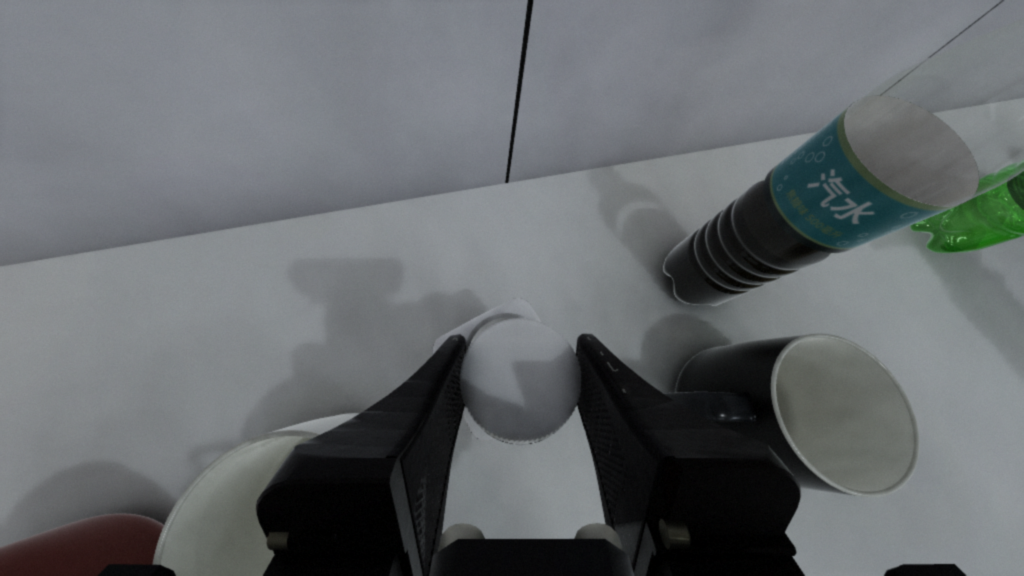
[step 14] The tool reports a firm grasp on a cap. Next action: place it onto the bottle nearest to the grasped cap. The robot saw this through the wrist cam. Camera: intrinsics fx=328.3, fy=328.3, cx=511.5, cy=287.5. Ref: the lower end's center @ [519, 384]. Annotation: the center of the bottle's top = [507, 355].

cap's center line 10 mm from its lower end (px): [520, 378]
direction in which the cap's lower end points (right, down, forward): [0.01, 0.47, 0.88]
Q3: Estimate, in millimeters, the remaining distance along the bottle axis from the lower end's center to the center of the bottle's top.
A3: Unclear from nearly end-on: roughly 0 to 14 mm. A side view would help.
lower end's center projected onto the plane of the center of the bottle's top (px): [517, 385]
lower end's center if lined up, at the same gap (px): [509, 352]
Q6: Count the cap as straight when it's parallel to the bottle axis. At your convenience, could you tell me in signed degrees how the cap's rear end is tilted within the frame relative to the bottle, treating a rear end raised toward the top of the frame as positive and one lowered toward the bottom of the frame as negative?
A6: +8°
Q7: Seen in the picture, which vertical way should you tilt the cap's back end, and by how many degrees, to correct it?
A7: Down, 8°
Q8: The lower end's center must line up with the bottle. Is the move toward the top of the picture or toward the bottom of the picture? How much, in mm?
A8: 12 mm up
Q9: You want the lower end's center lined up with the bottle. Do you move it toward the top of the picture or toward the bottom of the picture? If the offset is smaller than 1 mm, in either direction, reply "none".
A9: up
